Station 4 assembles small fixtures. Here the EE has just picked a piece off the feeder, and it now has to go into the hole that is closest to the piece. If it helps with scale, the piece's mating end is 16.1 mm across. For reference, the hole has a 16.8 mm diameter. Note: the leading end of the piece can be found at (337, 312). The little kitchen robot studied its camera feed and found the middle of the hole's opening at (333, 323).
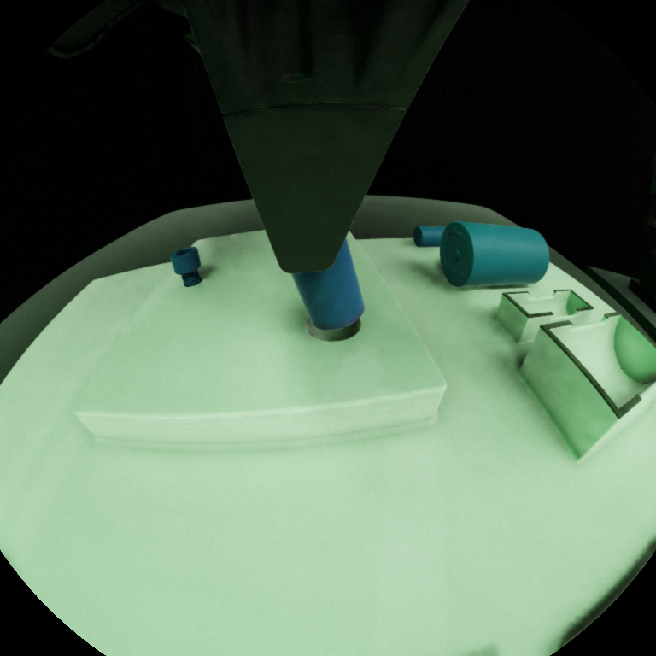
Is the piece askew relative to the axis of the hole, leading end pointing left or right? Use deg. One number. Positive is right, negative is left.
14.2

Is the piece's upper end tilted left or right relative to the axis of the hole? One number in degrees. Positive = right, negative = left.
-14.2

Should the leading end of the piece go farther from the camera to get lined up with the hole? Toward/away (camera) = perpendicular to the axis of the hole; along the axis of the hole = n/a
yes

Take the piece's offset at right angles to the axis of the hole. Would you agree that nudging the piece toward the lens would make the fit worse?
Yes

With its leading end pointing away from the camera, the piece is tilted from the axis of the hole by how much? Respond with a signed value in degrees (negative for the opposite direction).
2.2

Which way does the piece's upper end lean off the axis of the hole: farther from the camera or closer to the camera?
closer

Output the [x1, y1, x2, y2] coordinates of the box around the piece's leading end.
[311, 296, 365, 331]

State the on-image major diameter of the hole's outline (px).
55

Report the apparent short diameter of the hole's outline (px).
32

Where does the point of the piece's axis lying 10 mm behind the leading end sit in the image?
(327, 283)

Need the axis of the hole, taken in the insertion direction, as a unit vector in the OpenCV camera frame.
[0.04, 0.81, 0.59]

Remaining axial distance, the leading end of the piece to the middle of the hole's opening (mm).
5 mm

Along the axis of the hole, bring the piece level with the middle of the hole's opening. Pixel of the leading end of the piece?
(337, 327)
